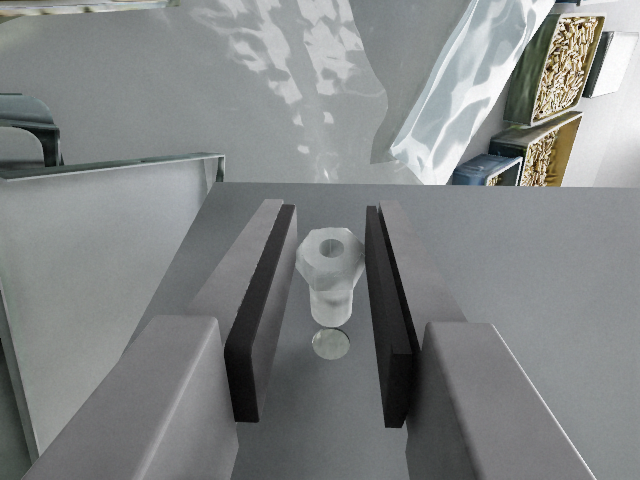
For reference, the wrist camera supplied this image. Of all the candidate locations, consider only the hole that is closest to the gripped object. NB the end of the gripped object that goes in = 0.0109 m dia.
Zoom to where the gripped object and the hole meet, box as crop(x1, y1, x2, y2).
crop(210, 180, 440, 410)
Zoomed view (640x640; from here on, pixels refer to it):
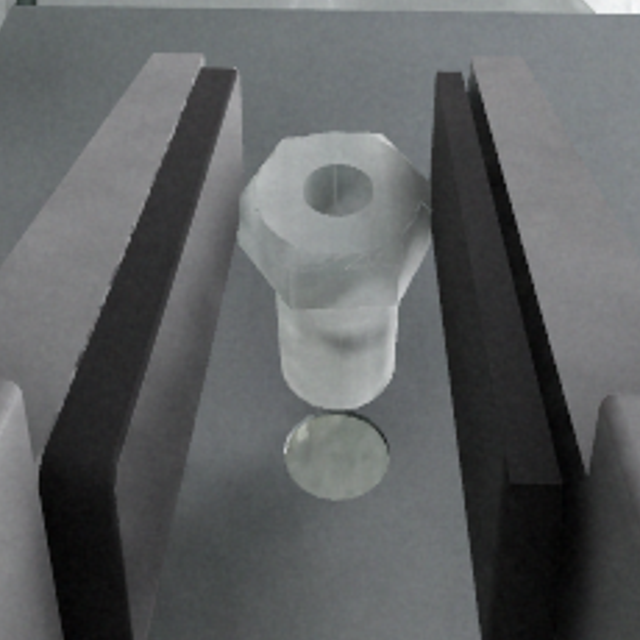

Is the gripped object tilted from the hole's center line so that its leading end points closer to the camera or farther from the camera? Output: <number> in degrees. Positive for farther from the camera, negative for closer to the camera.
6

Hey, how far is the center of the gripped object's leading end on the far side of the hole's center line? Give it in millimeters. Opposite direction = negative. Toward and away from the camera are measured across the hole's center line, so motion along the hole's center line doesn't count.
-0.2

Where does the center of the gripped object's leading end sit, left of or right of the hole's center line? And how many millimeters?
0.0 mm

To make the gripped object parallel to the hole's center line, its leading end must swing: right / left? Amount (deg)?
0 deg

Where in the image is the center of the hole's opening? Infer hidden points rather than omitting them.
x=336, y=453

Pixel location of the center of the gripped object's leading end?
x=337, y=364

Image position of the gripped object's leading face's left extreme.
x=281, y=363

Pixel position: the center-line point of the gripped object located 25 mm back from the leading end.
x=337, y=189

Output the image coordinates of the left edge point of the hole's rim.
x=284, y=452

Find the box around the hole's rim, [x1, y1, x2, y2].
[284, 409, 389, 500]

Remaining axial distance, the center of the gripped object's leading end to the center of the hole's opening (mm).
15.3 mm

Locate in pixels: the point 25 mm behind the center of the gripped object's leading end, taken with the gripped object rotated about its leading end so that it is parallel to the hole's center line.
x=338, y=169

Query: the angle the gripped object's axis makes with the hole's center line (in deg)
6 deg
